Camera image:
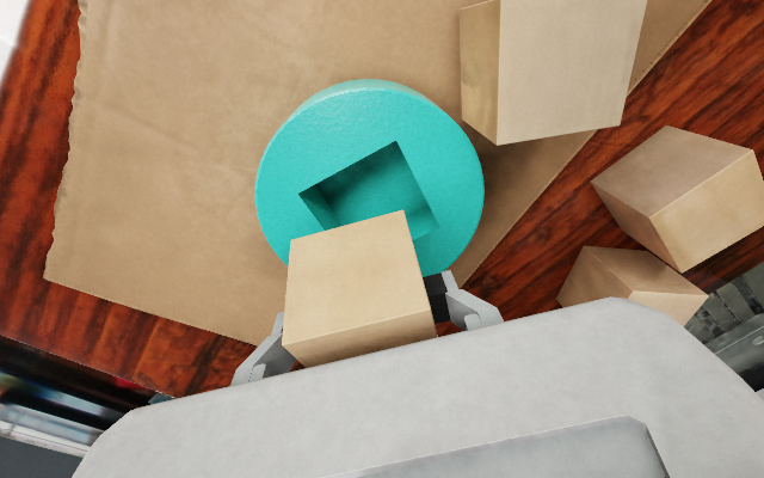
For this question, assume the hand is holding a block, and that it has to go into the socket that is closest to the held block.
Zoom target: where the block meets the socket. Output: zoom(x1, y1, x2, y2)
zoom(120, 80, 500, 460)
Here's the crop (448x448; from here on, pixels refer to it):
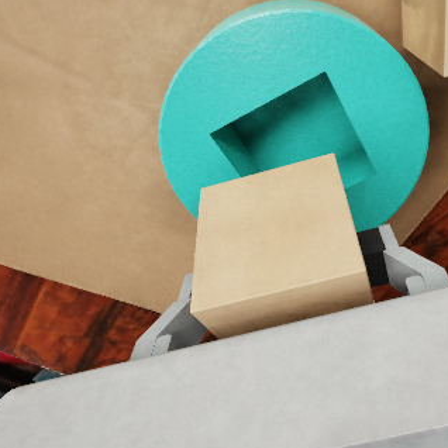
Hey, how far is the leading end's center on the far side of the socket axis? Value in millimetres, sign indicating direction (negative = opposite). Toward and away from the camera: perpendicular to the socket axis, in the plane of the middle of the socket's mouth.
20.6
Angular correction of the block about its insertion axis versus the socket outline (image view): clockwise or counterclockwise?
counterclockwise
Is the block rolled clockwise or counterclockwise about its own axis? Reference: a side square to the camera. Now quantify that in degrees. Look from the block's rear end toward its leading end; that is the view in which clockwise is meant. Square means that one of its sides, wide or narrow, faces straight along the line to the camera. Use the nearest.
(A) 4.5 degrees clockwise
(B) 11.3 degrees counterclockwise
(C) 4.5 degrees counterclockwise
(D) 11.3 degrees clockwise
B
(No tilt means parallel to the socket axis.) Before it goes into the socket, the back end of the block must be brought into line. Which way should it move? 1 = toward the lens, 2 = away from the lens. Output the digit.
1
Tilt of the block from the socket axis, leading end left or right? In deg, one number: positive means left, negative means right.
4.0
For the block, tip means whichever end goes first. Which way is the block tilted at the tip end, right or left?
Left
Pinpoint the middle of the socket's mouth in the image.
(296, 154)
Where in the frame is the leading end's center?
(284, 211)
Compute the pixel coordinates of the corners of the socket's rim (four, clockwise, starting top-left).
(209, 134), (325, 70), (377, 173), (273, 222)
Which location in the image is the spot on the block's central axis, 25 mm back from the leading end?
(290, 254)
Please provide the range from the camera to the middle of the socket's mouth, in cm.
19.5 cm
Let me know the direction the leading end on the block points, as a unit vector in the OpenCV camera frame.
[-0.13, -0.71, 0.69]
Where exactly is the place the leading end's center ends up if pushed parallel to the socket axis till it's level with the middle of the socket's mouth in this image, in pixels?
(284, 190)
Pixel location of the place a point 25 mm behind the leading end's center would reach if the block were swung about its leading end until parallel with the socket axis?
(285, 244)
